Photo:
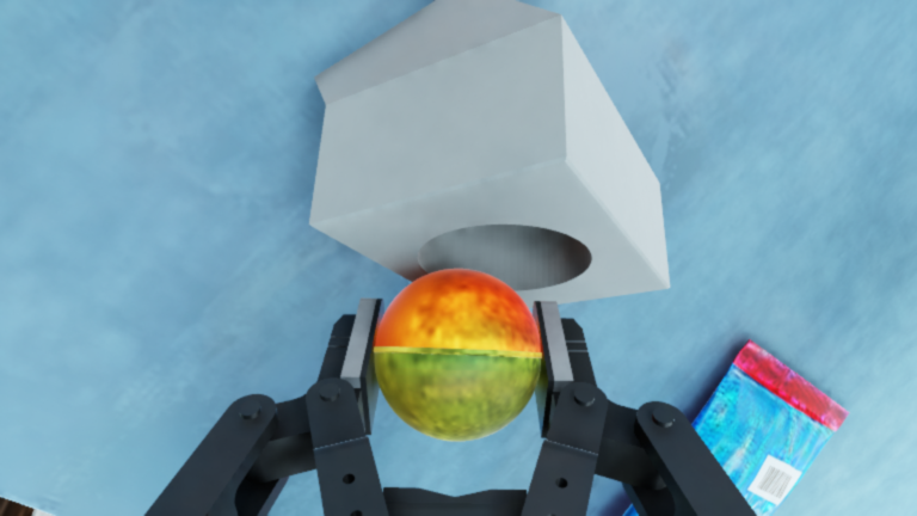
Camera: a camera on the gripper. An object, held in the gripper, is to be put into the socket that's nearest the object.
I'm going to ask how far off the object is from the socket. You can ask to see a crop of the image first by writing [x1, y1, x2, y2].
[280, 36, 760, 516]
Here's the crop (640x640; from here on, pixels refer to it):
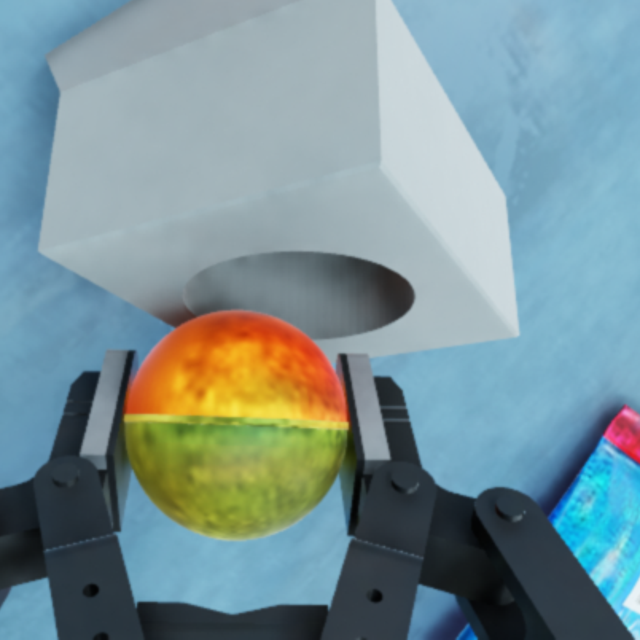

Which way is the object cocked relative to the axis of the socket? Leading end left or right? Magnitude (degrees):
0 degrees

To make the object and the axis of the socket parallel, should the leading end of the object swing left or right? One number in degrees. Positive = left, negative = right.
0

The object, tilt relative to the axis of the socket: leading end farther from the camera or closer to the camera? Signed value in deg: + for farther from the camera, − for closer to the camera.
-13

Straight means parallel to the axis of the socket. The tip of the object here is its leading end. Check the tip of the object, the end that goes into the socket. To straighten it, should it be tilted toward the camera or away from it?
Away from it

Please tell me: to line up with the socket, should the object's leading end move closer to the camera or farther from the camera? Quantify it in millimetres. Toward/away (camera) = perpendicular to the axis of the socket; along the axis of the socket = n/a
Closer, 2.1 mm

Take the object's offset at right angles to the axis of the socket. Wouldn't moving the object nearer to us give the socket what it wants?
Yes

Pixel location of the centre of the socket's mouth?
(297, 301)

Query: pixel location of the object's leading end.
(240, 311)

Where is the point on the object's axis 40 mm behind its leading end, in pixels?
(233, 494)

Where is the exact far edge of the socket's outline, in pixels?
(293, 340)

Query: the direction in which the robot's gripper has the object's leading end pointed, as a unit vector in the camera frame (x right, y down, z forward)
[0.04, -0.99, 0.16]

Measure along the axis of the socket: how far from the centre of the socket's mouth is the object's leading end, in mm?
1.9 mm

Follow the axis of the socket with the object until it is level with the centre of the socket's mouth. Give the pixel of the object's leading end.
(240, 303)
